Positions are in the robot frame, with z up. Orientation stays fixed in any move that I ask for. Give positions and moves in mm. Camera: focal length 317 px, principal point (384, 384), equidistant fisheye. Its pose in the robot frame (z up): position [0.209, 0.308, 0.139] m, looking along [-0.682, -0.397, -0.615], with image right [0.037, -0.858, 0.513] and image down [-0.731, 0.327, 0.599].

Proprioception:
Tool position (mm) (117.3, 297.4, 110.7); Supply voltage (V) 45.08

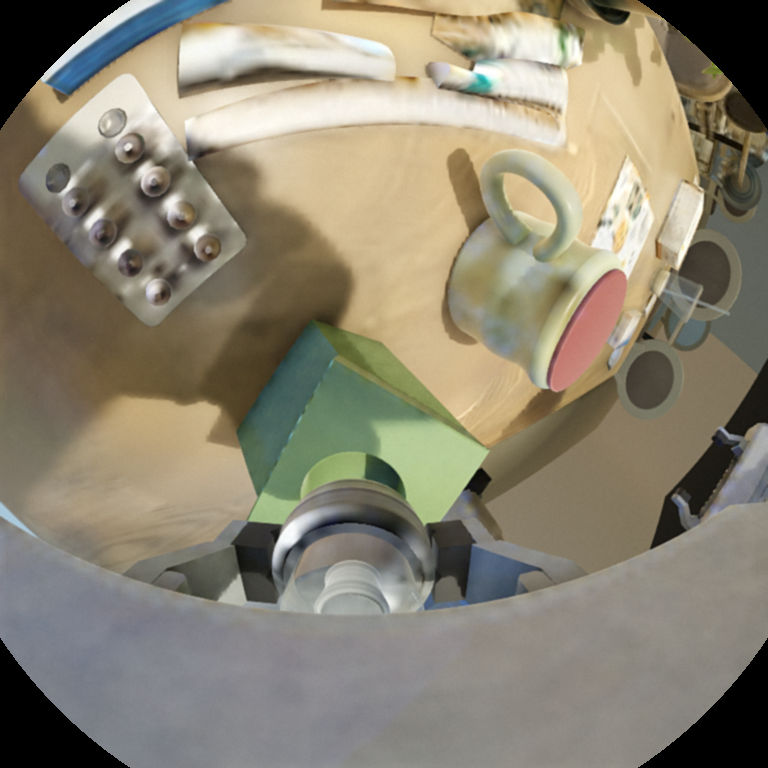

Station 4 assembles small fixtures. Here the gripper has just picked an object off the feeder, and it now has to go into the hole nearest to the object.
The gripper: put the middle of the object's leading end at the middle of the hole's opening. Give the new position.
(94.8, 287.4, 88.8)
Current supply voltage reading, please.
45.08 V
